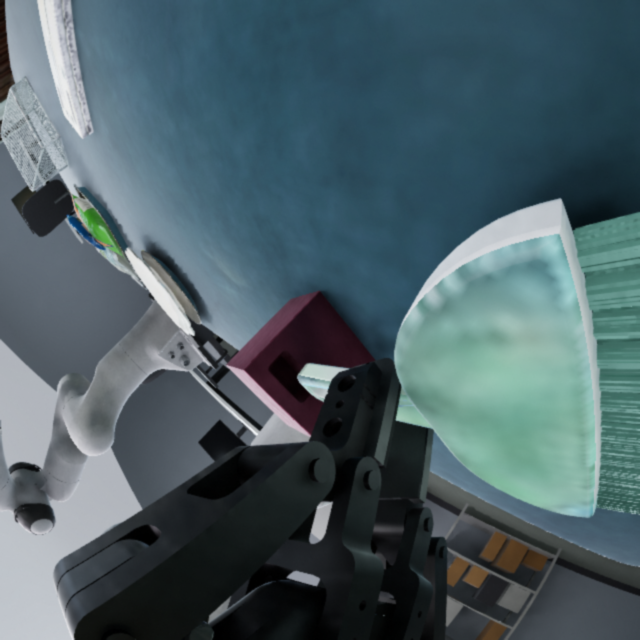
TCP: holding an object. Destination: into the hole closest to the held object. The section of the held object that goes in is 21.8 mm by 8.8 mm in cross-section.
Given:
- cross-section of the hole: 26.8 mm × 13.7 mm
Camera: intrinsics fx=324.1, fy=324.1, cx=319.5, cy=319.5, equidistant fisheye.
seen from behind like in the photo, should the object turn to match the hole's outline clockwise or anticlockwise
clockwise

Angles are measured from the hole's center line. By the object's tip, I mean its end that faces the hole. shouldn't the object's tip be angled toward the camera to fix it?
no

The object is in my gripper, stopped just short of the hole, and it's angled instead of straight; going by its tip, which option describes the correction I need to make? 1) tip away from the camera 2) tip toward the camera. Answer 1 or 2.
1

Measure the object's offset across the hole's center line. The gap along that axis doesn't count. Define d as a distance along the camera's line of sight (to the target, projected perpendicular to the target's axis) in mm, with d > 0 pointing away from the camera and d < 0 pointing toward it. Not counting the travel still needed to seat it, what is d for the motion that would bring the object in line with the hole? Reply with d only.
-6.5
